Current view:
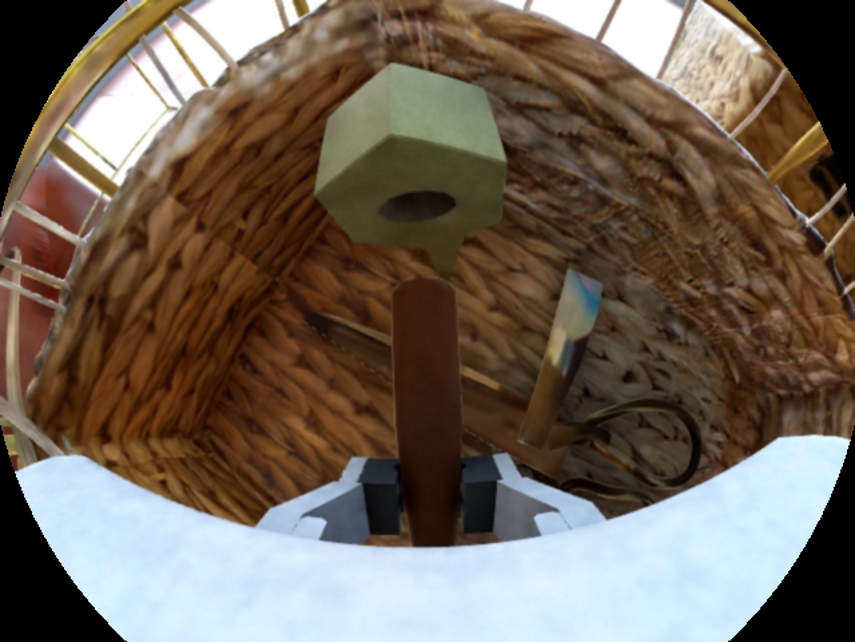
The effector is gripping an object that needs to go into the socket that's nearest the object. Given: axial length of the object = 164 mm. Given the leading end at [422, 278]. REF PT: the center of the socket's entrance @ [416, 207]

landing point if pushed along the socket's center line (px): [417, 199]

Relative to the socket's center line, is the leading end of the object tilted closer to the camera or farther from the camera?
closer

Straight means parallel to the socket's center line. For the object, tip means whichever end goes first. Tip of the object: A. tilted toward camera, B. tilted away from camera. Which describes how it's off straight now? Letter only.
A
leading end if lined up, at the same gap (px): [421, 284]
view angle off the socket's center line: 55.7°

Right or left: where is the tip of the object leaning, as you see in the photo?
right
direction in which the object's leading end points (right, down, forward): [-0.03, -1.00, -0.04]

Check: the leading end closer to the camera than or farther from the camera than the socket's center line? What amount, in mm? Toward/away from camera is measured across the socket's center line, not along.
closer, 4.3 mm

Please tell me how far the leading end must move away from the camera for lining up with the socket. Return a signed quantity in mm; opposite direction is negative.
4.3
